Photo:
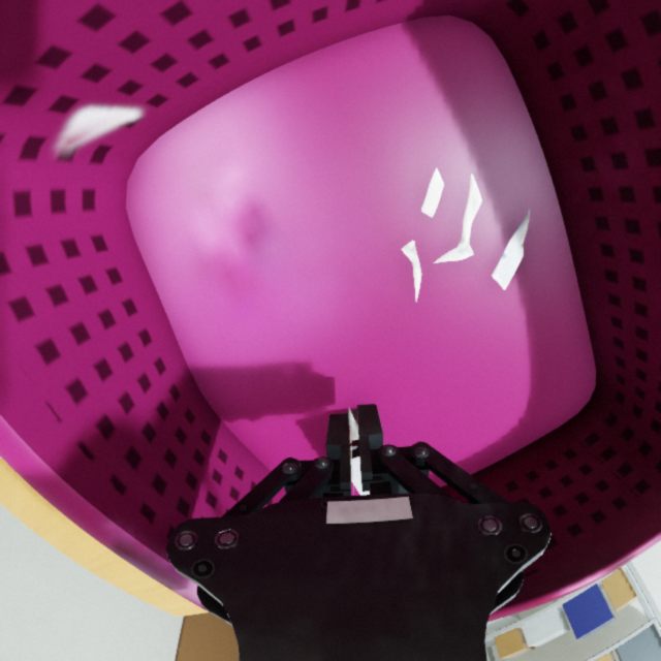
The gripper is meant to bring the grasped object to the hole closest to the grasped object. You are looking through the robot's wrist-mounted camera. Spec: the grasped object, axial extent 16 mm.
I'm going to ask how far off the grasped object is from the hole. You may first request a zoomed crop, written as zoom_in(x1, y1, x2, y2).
zoom_in(270, 380, 380, 490)
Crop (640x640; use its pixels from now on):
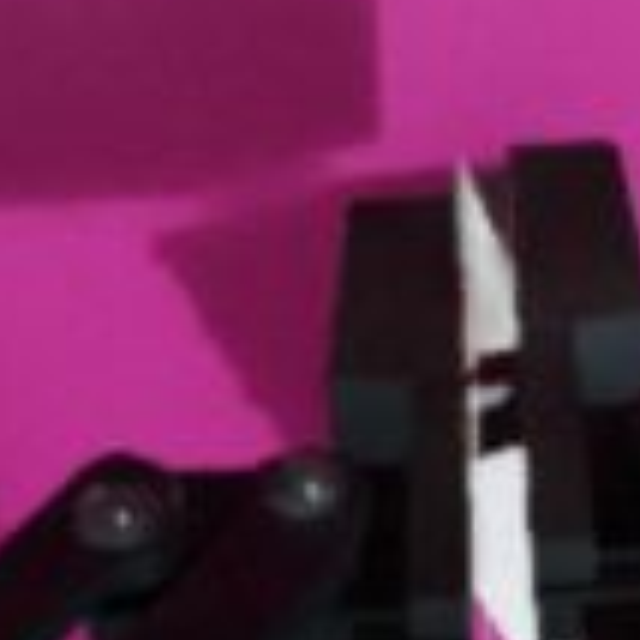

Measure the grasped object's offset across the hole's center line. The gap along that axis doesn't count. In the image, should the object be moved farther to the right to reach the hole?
No

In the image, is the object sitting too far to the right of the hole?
Yes

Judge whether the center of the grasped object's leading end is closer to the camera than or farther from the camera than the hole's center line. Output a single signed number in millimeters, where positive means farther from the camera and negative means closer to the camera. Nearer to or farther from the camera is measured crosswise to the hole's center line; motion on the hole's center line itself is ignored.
-2.2

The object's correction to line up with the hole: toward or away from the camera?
Away

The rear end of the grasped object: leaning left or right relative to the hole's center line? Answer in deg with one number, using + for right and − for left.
15

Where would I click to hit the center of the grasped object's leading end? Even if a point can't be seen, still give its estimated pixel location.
(494, 351)

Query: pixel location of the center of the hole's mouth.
(477, 399)

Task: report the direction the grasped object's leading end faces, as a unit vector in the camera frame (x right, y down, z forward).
[0.17, 0.93, 0.32]

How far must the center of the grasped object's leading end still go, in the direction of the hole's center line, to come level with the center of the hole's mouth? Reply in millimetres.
5.1 mm

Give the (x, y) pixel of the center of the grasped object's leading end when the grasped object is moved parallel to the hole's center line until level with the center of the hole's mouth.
(521, 399)

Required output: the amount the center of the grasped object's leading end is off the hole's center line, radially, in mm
3.5
